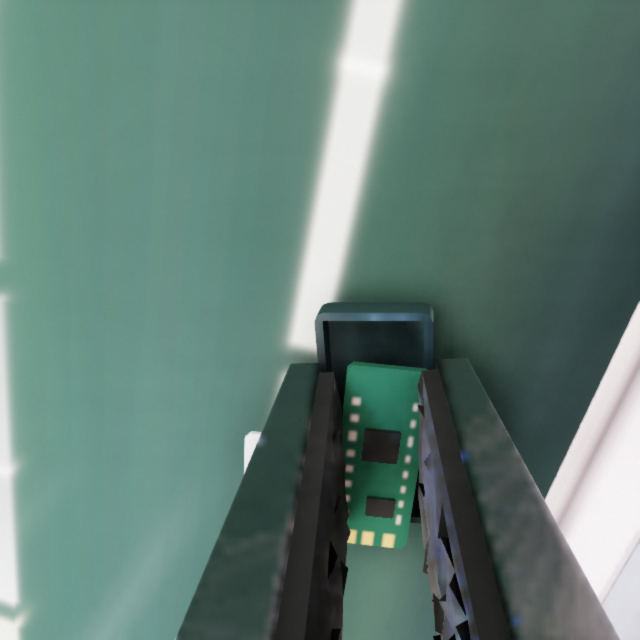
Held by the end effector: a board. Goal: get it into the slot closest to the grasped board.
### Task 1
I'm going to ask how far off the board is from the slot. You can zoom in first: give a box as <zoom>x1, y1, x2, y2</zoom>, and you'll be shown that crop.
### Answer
<zoom>210, 210, 600, 600</zoom>
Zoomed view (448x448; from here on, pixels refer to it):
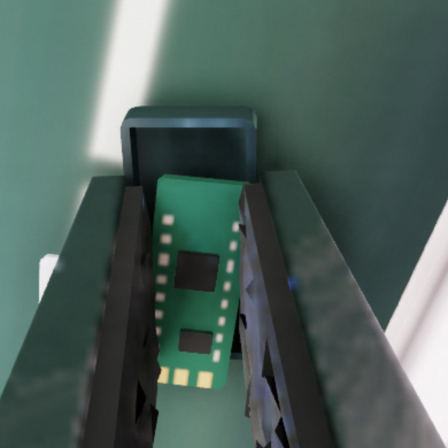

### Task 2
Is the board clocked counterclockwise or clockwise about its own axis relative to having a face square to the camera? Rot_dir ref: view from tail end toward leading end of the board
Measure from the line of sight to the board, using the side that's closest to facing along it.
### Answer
Clockwise

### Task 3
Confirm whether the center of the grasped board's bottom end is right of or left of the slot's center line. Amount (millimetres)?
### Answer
1.0 mm right

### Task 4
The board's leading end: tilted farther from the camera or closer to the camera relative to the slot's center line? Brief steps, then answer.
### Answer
Leading end at (193, 284)
10 mm back along its center line: (195, 340)
If it were straight, that would be at (182, 341)
The difference has a component of 3.5 px closer to the camera
At about 7.42 px/mm, that's 3.5 / 7.42 = 0.5 mm
Its tail end leans asin(0.5 / 10) = 3° that way, so its leading end points farther from the camera
Answer: Farther

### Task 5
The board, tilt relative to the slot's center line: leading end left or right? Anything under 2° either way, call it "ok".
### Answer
Left

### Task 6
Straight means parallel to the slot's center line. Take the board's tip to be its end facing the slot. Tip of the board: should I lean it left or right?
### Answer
Right.

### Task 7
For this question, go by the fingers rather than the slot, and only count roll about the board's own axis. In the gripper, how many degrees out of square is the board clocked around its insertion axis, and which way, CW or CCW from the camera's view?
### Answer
8° CW

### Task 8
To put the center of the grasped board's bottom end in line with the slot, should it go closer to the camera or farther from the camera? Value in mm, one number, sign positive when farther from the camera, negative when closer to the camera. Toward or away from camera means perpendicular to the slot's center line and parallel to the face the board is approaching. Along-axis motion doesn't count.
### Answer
-4.4

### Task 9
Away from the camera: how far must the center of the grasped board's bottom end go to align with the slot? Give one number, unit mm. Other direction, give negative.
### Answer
-4.4
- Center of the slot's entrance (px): (191, 246)
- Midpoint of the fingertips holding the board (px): (196, 271)
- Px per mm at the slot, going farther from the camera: 7.1
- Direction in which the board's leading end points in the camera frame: [0.08, -0.35, 0.93]
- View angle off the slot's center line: 34°
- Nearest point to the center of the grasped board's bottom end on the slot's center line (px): (190, 252)
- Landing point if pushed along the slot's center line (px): (194, 278)
